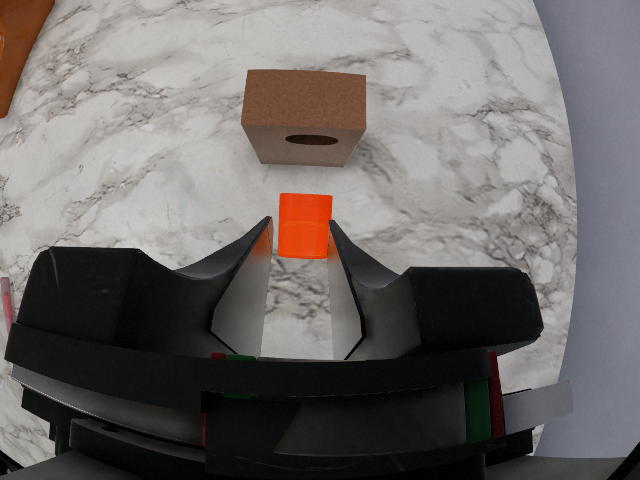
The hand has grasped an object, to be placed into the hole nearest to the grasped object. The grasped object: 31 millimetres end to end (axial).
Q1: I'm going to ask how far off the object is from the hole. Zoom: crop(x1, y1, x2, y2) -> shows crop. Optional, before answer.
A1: crop(180, 110, 370, 300)
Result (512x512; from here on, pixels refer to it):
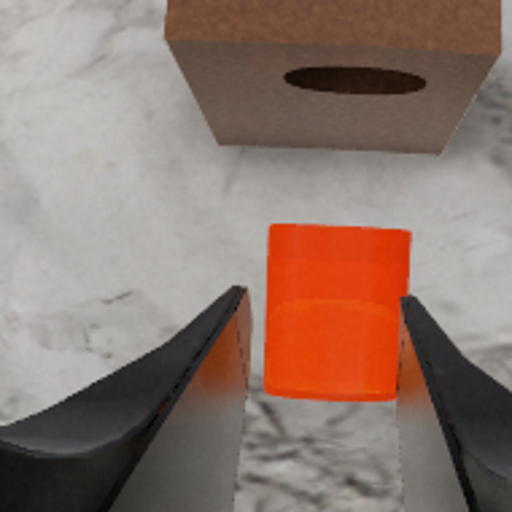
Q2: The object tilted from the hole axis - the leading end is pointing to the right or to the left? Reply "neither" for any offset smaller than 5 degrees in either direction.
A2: neither
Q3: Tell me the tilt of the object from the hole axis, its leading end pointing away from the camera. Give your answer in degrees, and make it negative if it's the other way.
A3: -6.4
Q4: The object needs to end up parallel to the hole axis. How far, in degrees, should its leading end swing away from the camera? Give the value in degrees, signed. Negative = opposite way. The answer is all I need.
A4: 6.4
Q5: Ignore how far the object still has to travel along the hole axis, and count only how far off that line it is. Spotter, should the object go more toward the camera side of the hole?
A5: No
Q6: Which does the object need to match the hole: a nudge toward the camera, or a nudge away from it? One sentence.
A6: It needs a nudge away from the camera.
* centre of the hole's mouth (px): [355, 81]
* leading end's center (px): [340, 227]
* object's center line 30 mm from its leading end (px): [332, 390]
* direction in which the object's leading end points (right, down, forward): [0.05, -0.99, -0.11]
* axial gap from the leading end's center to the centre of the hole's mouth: 29.8 mm
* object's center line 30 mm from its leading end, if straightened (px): [333, 392]
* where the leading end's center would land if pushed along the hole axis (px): [347, 73]
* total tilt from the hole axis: 6.4 degrees
